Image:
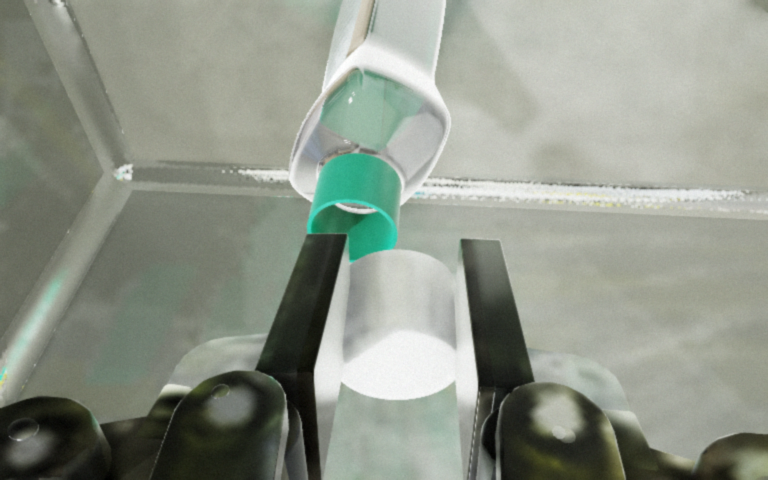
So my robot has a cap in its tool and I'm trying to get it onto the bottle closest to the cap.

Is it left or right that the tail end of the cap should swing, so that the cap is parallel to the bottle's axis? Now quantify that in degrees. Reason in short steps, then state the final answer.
Leading end at (396, 289)
10 mm back along its center line: (397, 330)
If it were straight, that would be at (393, 331)
The difference has a component of 3.7 px right
At about 5.36 px/mm, that's 3.7 / 5.36 = 0.7 mm
Its tail end leans asin(0.7 / 10) = 4° that way, so its leading end points left
So: Left, 4°
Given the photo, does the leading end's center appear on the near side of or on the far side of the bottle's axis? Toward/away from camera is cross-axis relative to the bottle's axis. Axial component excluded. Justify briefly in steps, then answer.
Leading end at (396, 289), bottle at (352, 233)
Gap along the axis ≈ 16.5 mm
Pushed straight on, it lands at (401, 230)
Its miss has a component of 8.8 px to the near side
Scale that way ≈ 3.15 px/mm
Offset = 8.8 / 3.15 = 2.8 mm
So: Near side
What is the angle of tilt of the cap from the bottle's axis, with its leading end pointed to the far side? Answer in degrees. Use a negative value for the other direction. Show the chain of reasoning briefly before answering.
Leading end at (396, 289)
10 mm back along its center line: (397, 330)
If it were straight, that would be at (393, 331)
The difference has a component of 1.1 px to the near side
At about 3.06 px/mm, that's 1.1 / 3.06 = 0.4 mm
Its tail end leans asin(0.4 / 10) = 2° that way, so its leading end points to the far side
So: 2
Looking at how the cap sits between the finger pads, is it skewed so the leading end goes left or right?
Left
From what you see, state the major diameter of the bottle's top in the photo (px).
91 px
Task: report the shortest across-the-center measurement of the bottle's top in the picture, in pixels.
62 px
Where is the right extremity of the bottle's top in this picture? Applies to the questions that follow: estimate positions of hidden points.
(397, 238)
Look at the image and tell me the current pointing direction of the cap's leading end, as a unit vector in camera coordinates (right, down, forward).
[0.00, -0.71, 0.70]
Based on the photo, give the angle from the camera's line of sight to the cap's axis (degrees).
50°
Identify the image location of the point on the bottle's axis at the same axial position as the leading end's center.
(342, 291)
